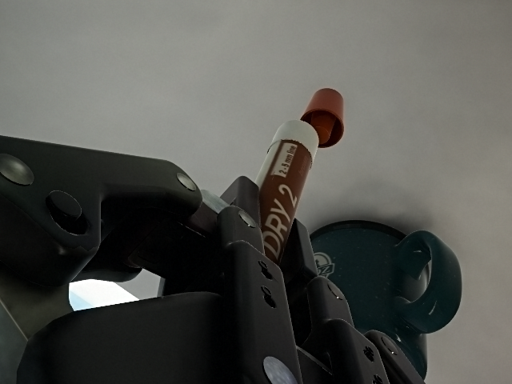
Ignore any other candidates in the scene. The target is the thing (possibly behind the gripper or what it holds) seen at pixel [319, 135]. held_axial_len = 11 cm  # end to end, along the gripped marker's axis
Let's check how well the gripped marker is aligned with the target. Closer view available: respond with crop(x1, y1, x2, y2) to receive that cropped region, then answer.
crop(250, 100, 350, 200)
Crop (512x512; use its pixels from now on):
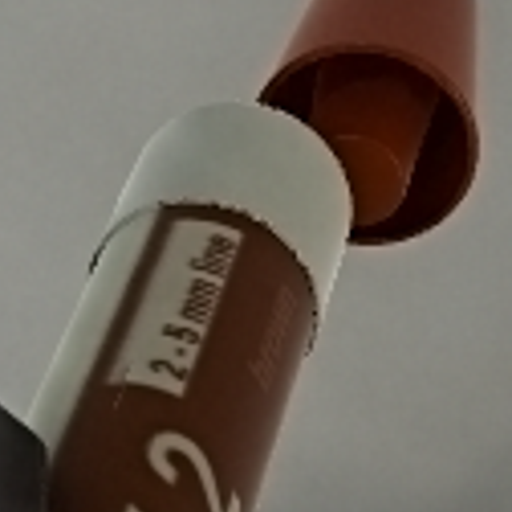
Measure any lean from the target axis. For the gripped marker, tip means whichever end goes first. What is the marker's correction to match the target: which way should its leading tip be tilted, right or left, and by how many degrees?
Left, 2 degrees
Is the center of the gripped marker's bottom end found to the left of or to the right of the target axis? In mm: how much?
left, 8.2 mm
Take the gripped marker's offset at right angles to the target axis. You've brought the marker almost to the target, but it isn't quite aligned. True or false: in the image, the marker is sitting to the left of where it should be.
True
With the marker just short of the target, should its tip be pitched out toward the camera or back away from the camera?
Out toward the camera
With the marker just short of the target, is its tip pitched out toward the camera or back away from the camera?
Back away from the camera
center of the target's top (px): (353, 182)
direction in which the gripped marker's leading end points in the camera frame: [0.24, -0.56, 0.79]
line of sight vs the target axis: 32 deg
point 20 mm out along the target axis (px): (319, 322)
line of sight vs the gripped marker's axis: 30 deg
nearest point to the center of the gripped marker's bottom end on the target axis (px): (346, 209)
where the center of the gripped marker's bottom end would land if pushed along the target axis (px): (250, 170)
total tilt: 3 deg
